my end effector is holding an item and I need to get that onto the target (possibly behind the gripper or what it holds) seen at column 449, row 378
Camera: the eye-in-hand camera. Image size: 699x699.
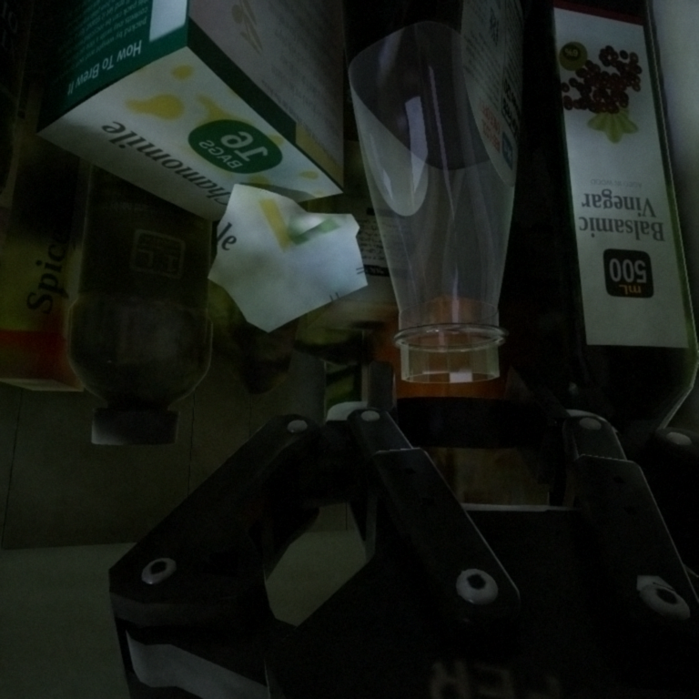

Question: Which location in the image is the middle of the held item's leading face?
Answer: (451, 400)
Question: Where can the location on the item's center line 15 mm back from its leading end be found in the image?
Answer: (451, 446)
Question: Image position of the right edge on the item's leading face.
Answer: (511, 400)
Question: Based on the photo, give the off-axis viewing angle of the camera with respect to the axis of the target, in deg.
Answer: 83°
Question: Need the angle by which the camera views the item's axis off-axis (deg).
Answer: 87°
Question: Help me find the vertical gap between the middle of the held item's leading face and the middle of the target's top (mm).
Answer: 7.9 mm
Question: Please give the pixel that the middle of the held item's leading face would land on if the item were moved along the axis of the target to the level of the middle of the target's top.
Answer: (450, 376)
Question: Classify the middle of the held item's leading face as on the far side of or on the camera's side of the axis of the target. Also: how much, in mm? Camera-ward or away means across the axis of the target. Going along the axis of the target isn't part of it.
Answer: Hard to tell from this view: probably between 8.0 mm to the camera's side and 5.0 mm to the far side. I'd look again from closer, or from another side.
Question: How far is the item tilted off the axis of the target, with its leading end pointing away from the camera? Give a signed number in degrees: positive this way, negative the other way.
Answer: -1
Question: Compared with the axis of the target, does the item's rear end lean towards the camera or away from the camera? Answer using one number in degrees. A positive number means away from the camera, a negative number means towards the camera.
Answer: 1
